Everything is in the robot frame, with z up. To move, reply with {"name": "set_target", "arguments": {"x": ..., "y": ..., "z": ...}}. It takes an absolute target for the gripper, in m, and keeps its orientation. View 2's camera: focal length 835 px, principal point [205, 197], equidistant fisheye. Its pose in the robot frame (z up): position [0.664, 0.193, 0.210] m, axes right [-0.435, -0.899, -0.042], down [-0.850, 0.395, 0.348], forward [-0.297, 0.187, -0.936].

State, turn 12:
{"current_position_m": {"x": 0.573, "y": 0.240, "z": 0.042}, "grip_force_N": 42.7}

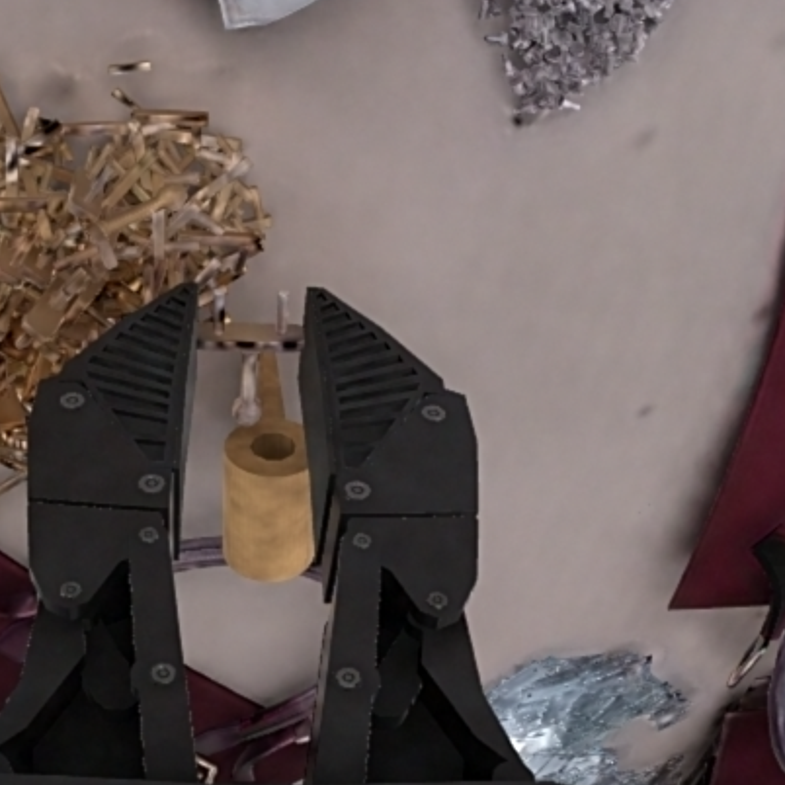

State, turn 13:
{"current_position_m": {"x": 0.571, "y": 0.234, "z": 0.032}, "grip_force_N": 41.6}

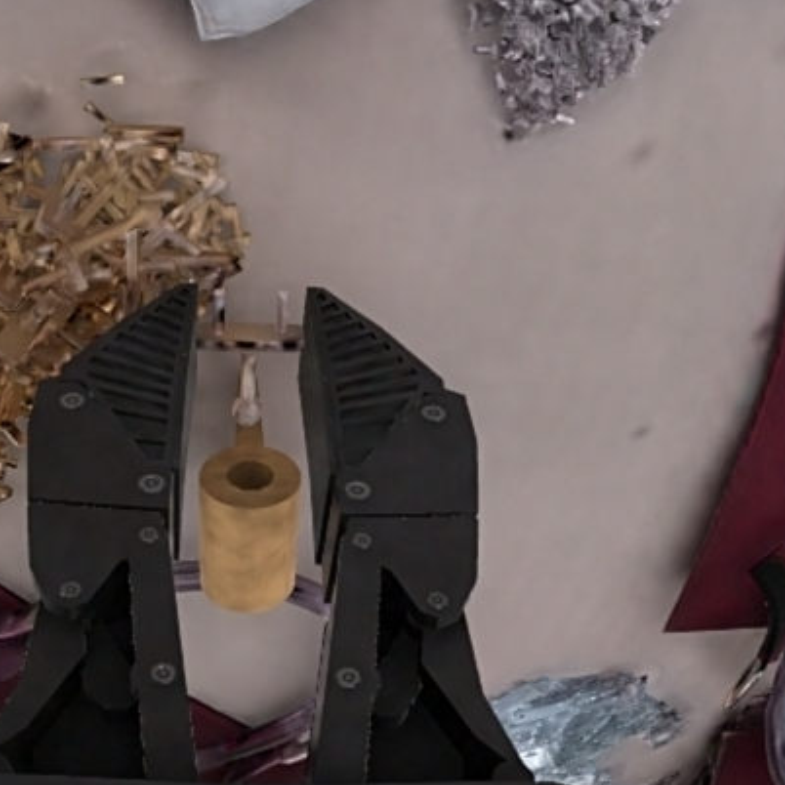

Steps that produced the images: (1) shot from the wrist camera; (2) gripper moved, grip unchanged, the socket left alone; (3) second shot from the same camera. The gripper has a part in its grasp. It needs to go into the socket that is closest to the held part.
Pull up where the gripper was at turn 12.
{"x": 0.573, "y": 0.240, "z": 0.042}
